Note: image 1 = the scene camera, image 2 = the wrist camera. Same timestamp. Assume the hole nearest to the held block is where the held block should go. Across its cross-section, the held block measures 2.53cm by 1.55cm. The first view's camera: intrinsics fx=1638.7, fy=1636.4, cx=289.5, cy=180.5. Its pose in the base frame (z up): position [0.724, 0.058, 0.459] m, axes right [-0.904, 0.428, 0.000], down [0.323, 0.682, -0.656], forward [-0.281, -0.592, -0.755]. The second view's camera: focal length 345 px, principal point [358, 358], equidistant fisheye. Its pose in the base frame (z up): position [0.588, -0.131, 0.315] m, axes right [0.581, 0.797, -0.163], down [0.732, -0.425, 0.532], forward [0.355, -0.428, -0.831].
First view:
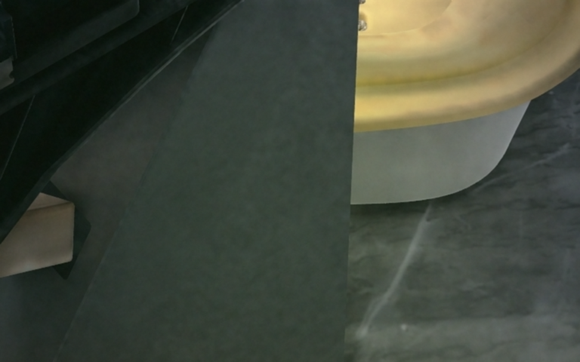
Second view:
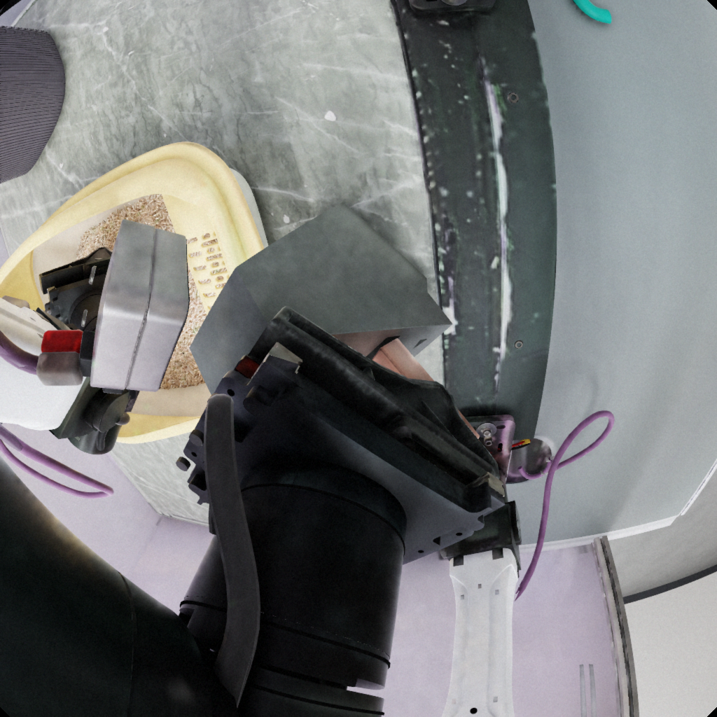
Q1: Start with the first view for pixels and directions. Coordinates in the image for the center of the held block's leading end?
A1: [41, 221]
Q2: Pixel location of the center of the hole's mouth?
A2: [48, 220]
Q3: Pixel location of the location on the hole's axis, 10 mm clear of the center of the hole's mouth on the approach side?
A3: [17, 223]
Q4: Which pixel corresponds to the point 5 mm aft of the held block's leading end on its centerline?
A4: [26, 224]
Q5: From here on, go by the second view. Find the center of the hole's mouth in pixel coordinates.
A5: [378, 350]
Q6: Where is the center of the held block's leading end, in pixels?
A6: [380, 353]
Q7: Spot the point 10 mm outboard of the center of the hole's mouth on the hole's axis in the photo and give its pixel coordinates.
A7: [388, 363]
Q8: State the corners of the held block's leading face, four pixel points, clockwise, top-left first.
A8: [380, 347], [397, 337], [381, 358], [364, 369]
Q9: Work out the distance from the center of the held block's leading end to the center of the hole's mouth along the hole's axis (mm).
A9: 2 mm
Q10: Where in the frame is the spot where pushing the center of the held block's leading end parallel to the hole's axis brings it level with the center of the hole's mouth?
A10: [378, 350]
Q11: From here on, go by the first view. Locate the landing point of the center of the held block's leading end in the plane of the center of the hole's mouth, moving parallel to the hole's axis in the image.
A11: [47, 220]
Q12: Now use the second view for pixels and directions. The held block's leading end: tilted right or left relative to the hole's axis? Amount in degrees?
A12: left, 5°
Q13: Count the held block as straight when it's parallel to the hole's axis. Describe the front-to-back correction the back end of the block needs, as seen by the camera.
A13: Leaning toward the camera
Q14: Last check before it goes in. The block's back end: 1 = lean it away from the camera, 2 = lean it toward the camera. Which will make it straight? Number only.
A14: 2
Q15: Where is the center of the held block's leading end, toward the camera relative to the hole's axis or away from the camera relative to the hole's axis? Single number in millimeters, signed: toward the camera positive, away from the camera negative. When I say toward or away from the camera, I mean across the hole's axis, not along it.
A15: 0
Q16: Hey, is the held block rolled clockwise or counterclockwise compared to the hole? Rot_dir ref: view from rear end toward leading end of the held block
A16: counterclockwise
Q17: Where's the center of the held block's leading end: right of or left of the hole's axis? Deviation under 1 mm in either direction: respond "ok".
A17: ok
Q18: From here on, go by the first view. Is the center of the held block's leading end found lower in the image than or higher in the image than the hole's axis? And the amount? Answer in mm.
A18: 0 mm
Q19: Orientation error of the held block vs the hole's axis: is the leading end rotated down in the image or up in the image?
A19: up
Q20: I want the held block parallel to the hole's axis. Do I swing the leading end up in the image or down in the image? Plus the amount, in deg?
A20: down, 5°
